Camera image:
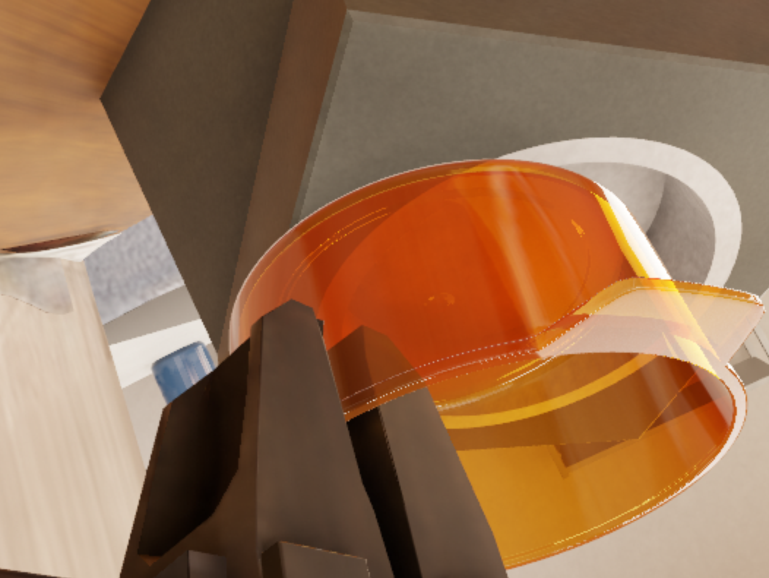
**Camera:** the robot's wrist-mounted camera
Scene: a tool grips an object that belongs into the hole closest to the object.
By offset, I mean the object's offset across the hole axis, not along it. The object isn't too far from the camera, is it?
No, it isn't.
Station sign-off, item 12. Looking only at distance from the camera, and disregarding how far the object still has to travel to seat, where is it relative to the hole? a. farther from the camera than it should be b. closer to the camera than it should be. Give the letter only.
b
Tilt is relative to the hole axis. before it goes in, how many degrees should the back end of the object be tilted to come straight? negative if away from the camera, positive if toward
+2°
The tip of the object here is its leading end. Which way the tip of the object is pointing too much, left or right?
It points too much to the right.
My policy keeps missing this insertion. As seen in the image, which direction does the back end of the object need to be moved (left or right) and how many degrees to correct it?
Right, 2 degrees
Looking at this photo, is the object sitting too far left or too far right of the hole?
It's sitting too far left.
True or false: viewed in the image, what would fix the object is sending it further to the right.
True
